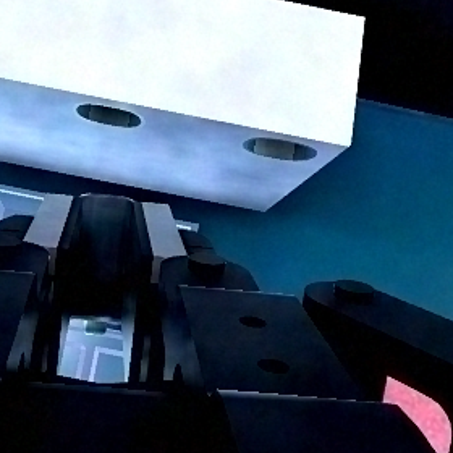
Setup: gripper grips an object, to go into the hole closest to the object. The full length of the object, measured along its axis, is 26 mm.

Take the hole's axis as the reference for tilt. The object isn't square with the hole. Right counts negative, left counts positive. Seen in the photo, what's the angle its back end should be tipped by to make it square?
6°
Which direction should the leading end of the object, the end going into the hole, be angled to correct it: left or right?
right
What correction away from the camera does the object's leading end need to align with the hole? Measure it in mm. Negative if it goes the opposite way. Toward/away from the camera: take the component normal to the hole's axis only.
2
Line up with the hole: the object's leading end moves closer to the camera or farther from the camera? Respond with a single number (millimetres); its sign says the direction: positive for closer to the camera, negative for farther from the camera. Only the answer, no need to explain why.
-2
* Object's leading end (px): [106, 199]
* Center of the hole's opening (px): [108, 116]
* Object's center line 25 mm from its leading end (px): [94, 327]
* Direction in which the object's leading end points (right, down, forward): [0.07, -0.96, 0.26]
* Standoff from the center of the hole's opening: 18 mm
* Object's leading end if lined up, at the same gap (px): [92, 198]
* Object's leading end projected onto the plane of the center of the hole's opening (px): [122, 116]
